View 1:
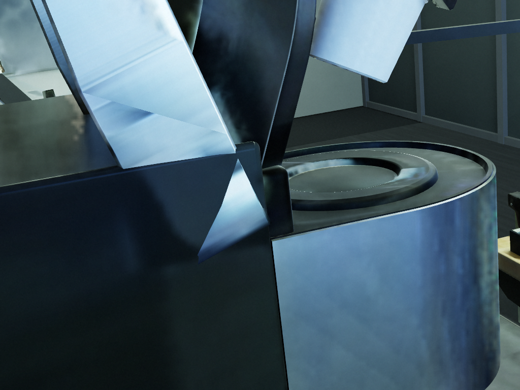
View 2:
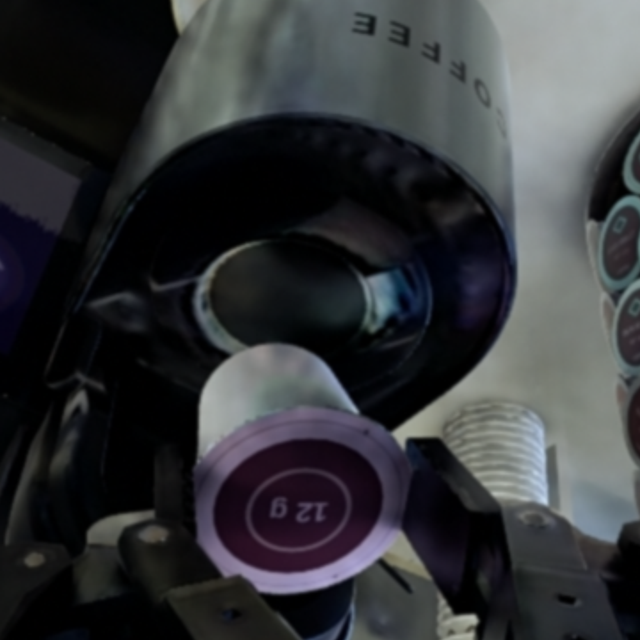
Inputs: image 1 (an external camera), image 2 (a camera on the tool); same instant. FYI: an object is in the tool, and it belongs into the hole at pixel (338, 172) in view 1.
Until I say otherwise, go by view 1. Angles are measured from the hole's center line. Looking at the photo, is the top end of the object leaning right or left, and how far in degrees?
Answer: Right, 25.2°
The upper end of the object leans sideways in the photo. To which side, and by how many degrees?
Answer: Right, 25.2°
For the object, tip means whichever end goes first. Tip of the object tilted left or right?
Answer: Left
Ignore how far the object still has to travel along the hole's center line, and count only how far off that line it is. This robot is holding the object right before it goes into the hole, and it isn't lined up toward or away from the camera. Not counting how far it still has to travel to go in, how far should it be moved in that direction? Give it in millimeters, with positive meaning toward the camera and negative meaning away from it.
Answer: +7.3 mm
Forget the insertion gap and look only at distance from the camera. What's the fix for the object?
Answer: Move it toward the camera.
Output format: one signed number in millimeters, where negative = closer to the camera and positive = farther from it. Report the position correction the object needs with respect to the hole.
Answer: -7.3
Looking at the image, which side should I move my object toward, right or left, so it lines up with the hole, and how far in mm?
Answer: Left, 6.7 mm
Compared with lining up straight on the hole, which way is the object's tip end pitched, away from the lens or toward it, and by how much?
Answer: Toward the lens, 8.1°
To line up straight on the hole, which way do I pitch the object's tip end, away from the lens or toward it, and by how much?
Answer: Away from the lens, 8.1°
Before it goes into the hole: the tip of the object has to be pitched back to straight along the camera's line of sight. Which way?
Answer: Away from the lens
